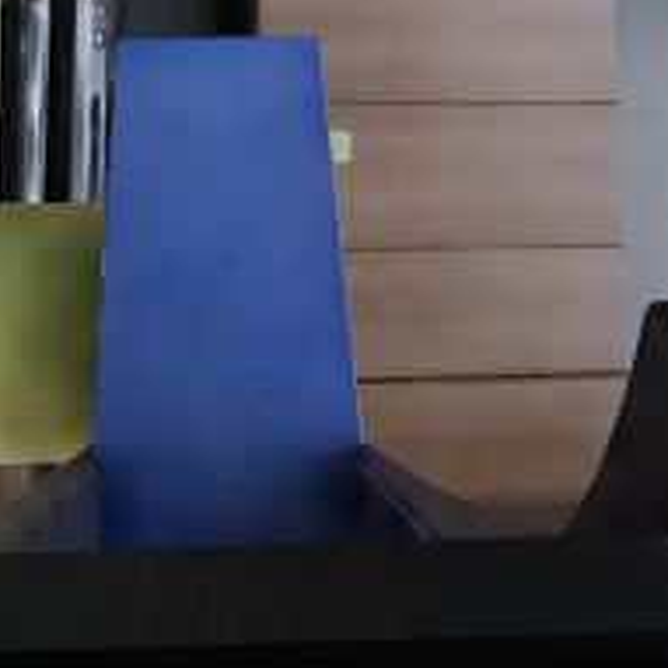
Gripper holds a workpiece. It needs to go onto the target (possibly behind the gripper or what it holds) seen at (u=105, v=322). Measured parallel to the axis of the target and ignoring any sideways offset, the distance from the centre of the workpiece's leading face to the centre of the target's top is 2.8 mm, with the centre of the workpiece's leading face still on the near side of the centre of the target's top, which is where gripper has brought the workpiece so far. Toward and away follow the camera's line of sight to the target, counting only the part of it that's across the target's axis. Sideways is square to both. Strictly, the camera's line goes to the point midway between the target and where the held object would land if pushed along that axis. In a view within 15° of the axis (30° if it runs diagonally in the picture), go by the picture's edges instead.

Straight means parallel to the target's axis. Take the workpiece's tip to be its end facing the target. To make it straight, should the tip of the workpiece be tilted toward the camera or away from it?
The tip should be tilted 3° toward the camera.
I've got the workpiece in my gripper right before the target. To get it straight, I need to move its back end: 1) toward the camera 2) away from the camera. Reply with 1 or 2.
2
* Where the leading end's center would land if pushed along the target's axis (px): [106, 332]
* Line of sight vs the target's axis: 87°
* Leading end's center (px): [121, 332]
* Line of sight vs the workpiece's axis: 85°
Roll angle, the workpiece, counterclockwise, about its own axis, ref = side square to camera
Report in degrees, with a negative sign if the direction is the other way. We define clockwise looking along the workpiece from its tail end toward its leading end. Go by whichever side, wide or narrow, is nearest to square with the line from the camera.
-11
